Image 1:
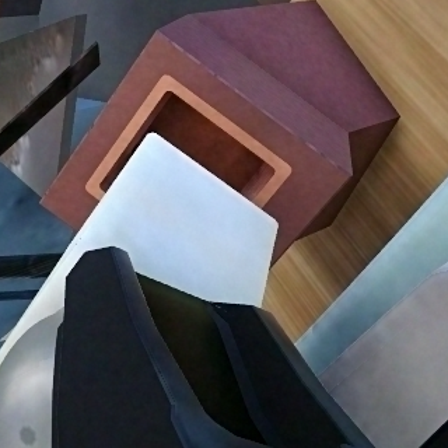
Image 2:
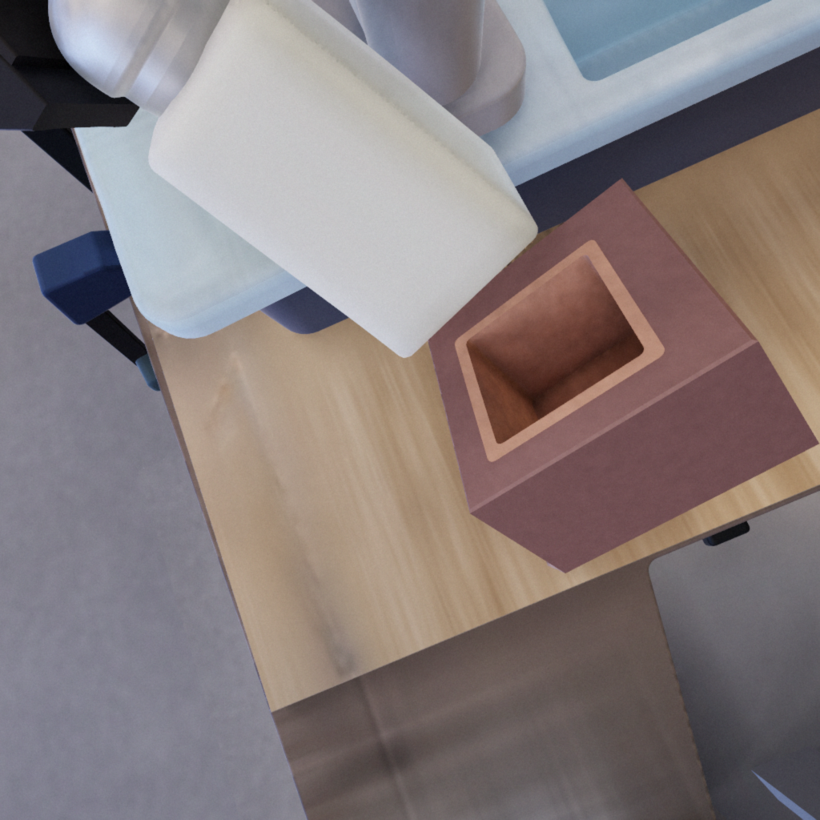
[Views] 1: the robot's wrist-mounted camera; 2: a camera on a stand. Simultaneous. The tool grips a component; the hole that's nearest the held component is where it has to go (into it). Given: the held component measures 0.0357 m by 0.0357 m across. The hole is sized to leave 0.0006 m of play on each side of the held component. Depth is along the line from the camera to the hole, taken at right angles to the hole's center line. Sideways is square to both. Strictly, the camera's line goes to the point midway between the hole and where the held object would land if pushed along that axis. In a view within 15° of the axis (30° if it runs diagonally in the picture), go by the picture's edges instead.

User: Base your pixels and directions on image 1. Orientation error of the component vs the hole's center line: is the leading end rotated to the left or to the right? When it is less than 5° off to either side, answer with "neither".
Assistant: neither
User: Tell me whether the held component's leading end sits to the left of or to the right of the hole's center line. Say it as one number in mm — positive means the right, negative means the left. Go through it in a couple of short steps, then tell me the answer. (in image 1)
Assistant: Leading end at (172, 233), hole at (184, 179)
Gap along the axis ≈ 31.0 mm
Pushed straight in, it lands at (197, 186)
Its miss has a component of 15.0 px to the right
Scale that way ≈ 3.62 px/mm
Offset = 15.0 / 3.62 = 4.1 mm
Final answer: 4.1
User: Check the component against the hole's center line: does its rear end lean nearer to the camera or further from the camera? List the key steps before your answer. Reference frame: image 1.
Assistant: Leading end at (172, 233)
20 mm back along its center line: (156, 268)
If it were straight, that would be at (149, 276)
The difference has a component of 9.7 px nearer to the camera
At about 4.33 px/mm, that's 9.7 / 4.33 = 2.2 mm
Its rear end leans asin(2.2 / 20) = 6° that way, so its leading end points further from the camera
Final answer: nearer
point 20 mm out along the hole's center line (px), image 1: (167, 207)
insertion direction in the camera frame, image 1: [0.21, -0.25, 0.95]
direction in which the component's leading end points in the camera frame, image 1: [0.14, -0.16, 0.98]
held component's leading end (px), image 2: (454, 254)
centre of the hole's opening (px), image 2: (543, 345)
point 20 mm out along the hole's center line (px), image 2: (493, 295)
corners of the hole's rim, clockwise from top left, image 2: (464, 341), (585, 252), (647, 350), (497, 446)
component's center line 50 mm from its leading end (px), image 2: (239, 85)
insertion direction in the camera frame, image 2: [0.65, 0.47, 0.60]
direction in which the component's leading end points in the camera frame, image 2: [0.73, 0.41, 0.54]
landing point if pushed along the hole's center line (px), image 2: (535, 336)
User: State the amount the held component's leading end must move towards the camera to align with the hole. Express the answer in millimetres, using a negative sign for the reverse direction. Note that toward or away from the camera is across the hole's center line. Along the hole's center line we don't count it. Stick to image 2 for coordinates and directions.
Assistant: 4.1
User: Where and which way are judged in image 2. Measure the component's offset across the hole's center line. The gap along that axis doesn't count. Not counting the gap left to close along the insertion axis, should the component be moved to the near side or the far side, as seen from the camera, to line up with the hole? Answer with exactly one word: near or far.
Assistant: near
